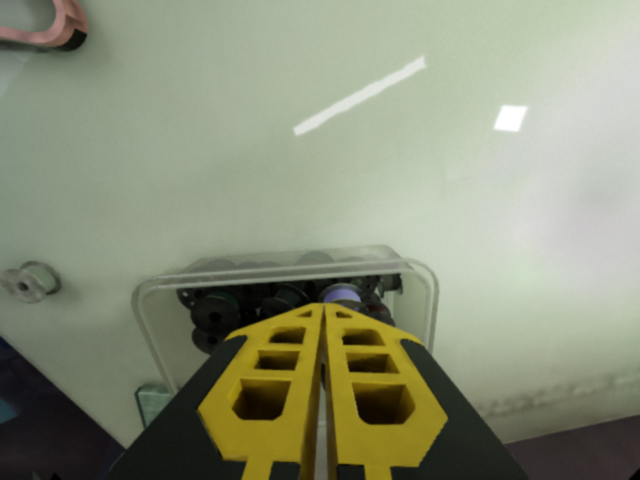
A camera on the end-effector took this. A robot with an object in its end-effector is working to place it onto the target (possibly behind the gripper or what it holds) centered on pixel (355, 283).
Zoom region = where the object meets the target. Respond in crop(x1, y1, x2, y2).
crop(220, 190, 370, 340)
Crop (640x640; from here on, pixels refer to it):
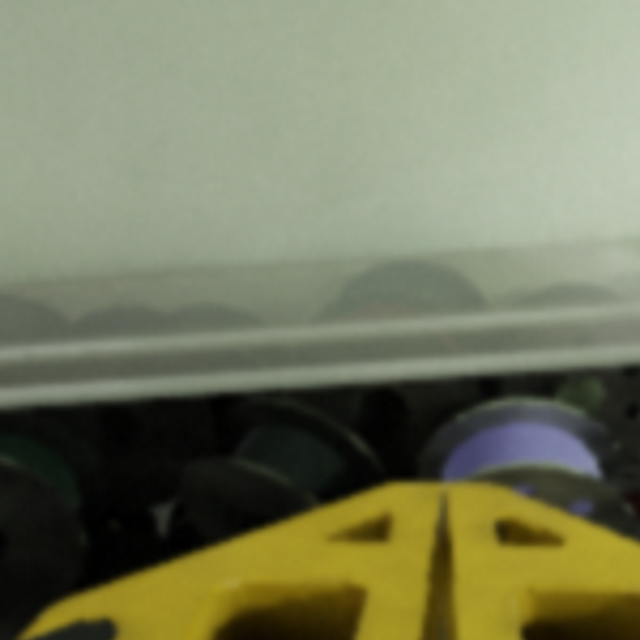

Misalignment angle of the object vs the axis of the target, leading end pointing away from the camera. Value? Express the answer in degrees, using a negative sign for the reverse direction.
-11

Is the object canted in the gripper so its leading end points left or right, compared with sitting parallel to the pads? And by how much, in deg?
Hard to tell from this view: probably between 22° left and 18° right. I'd look again from closer, or from another side.
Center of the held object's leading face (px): (519, 475)
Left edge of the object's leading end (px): (418, 488)
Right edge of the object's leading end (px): (622, 460)
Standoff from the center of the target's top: 0.014 m
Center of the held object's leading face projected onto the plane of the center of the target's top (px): (510, 403)
